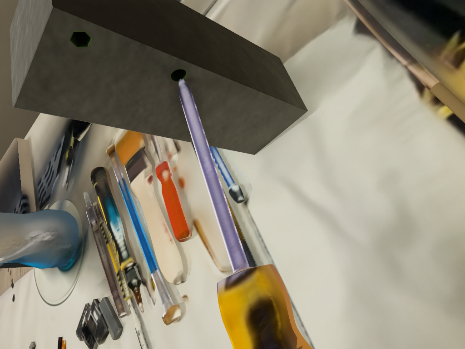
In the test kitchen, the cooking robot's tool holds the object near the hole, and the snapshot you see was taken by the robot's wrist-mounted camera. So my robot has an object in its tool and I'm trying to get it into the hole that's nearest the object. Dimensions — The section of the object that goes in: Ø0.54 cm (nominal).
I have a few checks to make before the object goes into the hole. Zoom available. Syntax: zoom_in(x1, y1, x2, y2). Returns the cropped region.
zoom_in(140, 60, 240, 160)
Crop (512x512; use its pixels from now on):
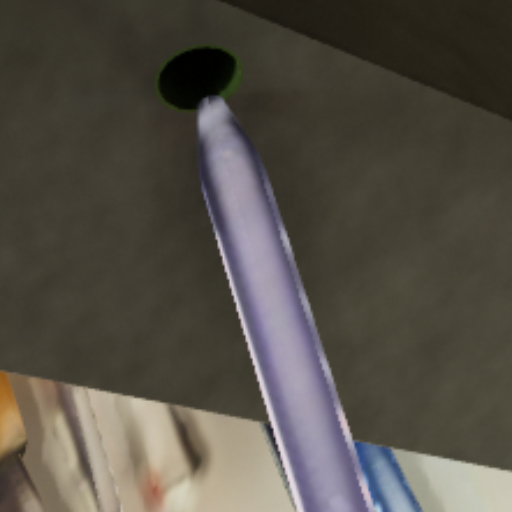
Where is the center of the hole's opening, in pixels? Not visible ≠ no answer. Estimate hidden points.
(199, 79)
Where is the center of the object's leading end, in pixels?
(211, 105)
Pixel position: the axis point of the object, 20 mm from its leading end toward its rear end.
(273, 304)
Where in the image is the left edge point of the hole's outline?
(159, 92)
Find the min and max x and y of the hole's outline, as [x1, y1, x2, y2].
[158, 47, 240, 110]
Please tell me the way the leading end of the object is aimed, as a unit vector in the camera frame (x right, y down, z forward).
[-0.30, -0.87, 0.38]
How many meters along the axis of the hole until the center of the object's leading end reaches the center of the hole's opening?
0.001 m
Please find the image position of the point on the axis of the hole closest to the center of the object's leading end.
(202, 88)
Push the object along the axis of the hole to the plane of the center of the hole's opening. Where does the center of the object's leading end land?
(208, 95)
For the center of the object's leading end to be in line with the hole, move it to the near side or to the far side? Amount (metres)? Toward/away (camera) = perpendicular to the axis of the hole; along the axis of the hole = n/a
near side, 0.002 m
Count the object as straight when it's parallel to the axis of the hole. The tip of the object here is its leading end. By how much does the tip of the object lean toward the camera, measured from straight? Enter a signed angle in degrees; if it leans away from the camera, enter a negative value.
2.5°
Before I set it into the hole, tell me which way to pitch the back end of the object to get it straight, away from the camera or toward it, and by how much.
Toward the camera by 2.5°
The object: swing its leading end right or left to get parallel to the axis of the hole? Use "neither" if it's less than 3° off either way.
neither
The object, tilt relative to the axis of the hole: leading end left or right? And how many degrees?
right, 1.1°
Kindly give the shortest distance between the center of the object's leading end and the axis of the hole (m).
0.002 m
